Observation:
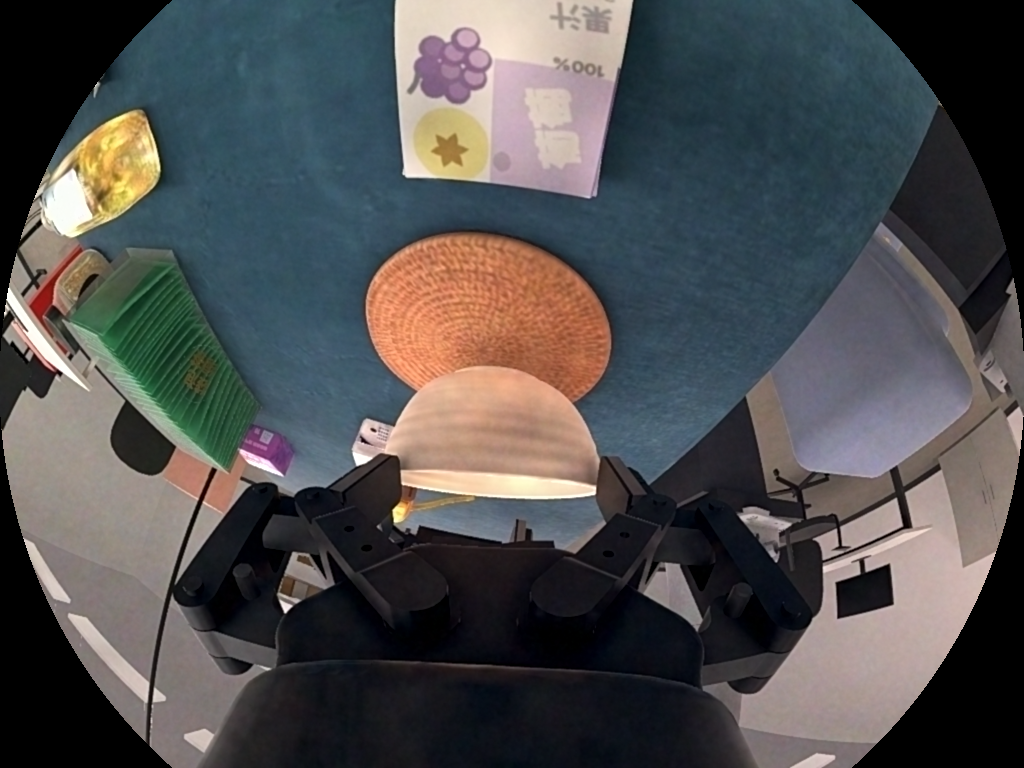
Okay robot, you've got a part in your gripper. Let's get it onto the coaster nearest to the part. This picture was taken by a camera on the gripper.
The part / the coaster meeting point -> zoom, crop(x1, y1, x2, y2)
crop(270, 0, 850, 580)
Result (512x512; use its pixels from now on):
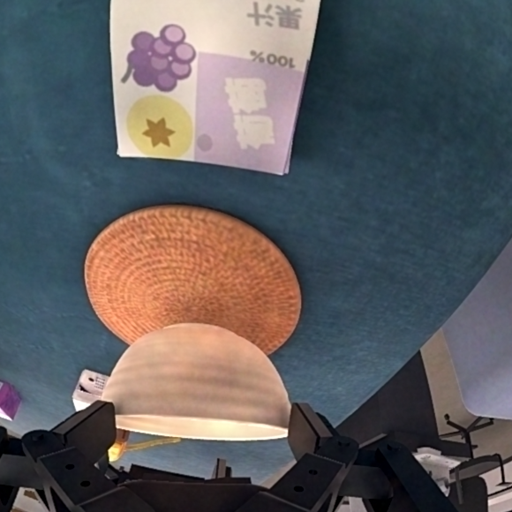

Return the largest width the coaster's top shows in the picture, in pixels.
220

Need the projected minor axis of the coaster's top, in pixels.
151

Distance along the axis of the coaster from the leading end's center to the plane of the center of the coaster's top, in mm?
25.8 mm

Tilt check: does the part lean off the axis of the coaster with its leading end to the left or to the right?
left

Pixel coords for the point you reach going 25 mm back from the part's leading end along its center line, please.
(195, 378)

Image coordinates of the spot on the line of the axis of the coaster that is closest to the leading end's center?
(178, 339)

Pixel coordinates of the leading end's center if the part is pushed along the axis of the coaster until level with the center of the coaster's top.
(205, 310)

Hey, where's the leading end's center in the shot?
(198, 340)

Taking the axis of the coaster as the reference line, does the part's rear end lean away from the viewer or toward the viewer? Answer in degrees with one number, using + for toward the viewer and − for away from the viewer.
-12.8

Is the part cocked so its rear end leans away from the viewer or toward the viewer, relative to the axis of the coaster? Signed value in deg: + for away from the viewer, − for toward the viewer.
12.8

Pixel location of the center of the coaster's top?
(186, 309)

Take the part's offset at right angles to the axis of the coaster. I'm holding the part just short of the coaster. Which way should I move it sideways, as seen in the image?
Left.

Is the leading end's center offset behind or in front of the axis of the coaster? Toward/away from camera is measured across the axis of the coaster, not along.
in front

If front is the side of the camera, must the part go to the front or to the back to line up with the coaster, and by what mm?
To the back, 3.8 mm.

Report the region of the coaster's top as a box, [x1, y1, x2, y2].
[85, 212, 299, 369]

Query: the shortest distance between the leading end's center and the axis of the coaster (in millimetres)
13.2
